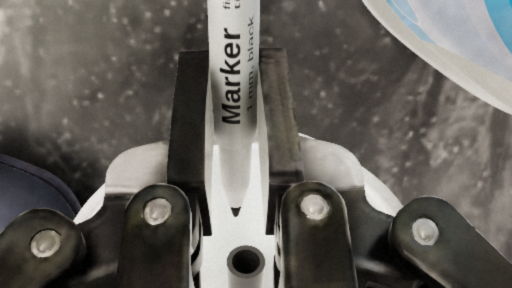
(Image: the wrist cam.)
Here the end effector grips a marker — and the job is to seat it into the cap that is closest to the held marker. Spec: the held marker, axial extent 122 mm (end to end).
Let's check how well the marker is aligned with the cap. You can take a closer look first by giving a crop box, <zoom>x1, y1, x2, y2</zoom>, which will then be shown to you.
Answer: <zoom>150, 108, 330, 288</zoom>
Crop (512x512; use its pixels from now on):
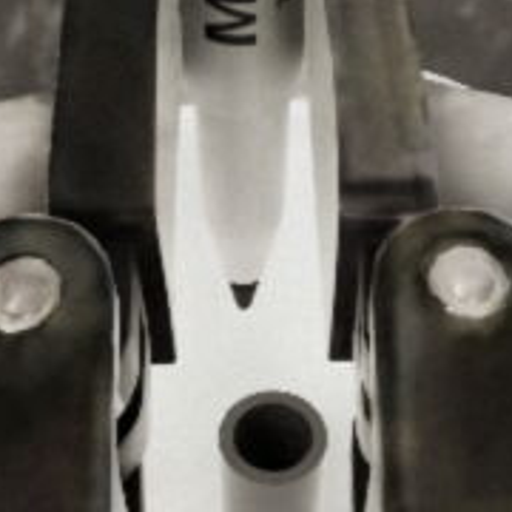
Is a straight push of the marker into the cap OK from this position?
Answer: Not yet. Shift the marker 3 mm to the right and 2 mm away from the viewer. Then slide it straight in.
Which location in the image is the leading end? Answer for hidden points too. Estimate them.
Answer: [244, 306]
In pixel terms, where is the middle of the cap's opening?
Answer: [272, 436]
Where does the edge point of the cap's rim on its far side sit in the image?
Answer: [273, 402]
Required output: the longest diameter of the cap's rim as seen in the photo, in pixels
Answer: 80 px
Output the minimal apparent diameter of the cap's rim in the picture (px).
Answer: 69 px
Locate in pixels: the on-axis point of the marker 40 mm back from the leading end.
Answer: [241, 34]
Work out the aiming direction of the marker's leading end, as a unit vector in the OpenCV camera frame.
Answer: [-0.02, 0.68, 0.74]
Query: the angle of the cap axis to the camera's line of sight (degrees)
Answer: 32.2°
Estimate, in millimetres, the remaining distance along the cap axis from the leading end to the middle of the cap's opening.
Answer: 28 mm
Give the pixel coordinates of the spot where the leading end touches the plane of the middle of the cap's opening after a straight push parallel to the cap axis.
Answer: [243, 452]
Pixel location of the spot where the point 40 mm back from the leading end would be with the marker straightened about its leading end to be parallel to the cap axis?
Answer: [245, 28]
